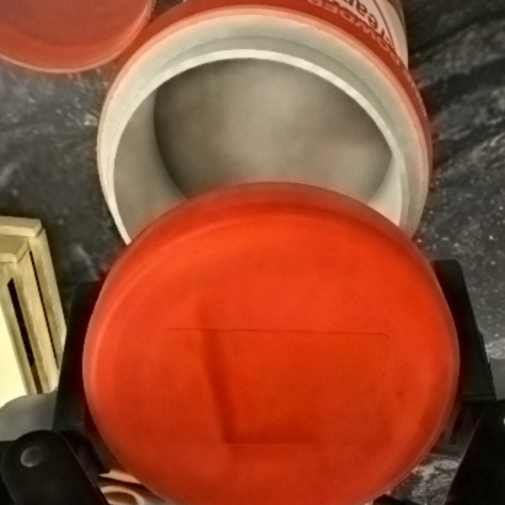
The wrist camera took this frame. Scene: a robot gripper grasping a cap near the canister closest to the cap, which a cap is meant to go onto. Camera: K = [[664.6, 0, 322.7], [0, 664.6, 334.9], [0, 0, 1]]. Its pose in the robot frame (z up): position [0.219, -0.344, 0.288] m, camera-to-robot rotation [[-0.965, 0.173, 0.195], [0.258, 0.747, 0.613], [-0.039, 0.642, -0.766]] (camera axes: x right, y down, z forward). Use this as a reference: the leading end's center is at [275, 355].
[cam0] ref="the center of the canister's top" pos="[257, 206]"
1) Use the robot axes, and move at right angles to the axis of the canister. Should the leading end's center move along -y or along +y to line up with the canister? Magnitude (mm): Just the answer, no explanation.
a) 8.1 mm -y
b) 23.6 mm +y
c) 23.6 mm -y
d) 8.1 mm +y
c
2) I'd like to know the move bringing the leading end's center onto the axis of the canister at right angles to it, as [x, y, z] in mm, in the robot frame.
[-1.4, -23.6, 0.0]
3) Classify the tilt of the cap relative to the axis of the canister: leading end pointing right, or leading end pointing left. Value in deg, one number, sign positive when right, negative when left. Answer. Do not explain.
-4
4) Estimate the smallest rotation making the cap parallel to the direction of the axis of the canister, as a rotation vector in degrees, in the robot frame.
[-9, 9, 0]
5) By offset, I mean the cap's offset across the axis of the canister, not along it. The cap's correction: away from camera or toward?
Toward the camera.
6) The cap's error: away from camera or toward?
Away from the camera.
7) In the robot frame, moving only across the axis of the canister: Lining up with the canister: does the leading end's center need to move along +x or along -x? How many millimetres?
-x, 1.4 mm
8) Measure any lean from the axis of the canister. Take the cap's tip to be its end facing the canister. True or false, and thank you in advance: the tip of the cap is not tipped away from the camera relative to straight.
False
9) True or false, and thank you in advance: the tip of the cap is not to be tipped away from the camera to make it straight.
True
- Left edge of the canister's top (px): [104, 176]
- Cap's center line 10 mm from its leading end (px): [276, 381]
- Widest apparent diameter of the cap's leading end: 355 px
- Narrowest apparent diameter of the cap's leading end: 308 px
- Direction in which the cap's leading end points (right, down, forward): [-0.08, -0.49, 0.87]
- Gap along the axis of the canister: 21.7 mm
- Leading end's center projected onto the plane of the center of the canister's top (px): [284, 294]
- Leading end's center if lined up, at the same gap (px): [244, 263]
